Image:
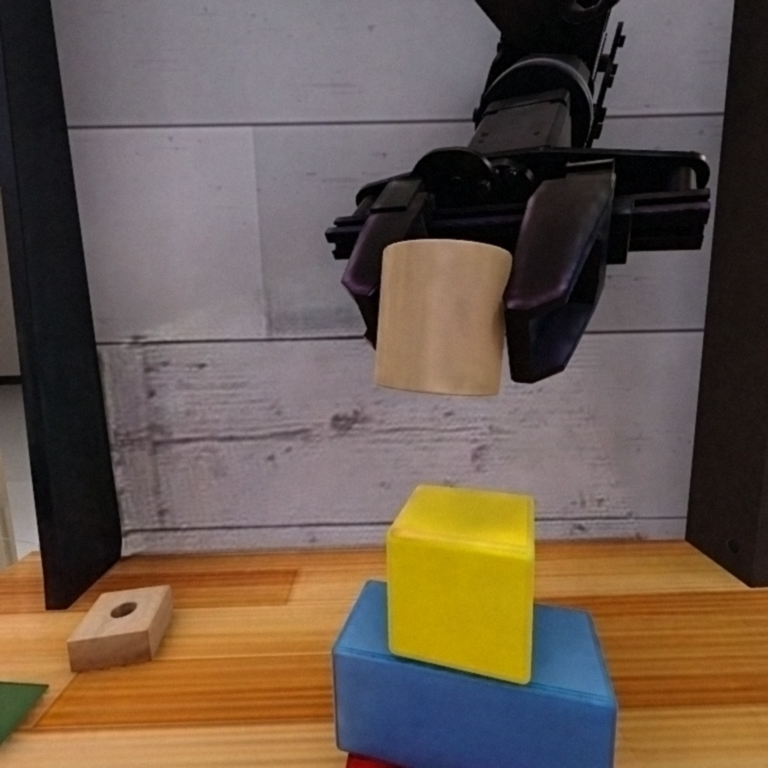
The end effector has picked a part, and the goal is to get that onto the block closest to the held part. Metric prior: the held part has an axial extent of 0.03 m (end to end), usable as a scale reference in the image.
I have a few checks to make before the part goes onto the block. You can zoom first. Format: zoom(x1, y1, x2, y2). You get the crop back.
zoom(170, 210, 620, 660)
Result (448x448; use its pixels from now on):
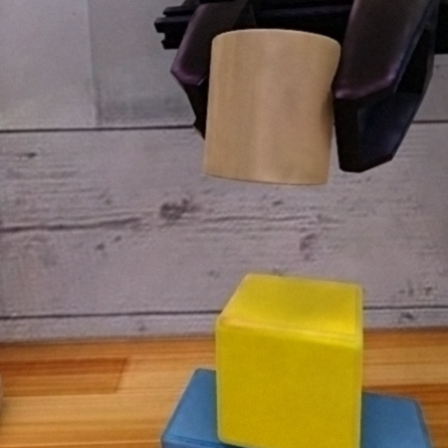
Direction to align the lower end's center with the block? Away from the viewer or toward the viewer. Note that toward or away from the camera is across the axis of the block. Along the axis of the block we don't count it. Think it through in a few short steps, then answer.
Lower end at (264,177), block at (294,299)
Gap along the axis ≈ 28.4 mm
Pushed straight on, it lands at (264,294)
Its miss has a component of 3.9 px away from the viewer
Scale that way ≈ 1.85 px/mm
Offset = 3.9 / 1.85 = 2.1 mm
Answer: Toward
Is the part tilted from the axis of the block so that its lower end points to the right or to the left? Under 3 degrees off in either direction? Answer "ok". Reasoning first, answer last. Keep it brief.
Lower end at (264,177)
20 mm back along its center line: (271,89)
If it were straight, that would be at (263,88)
The difference has a component of 7.6 px to the right
At about 4.52 px/mm, that's 7.6 / 4.52 = 1.7 mm
Its back end leans asin(1.7 / 20) = 5° that way, so its lower end points to the left
Answer: Left
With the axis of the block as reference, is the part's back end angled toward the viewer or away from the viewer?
Away
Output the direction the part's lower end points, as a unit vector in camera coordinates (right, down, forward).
[-0.07, 0.99, 0.09]
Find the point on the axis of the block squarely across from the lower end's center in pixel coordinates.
(295,179)
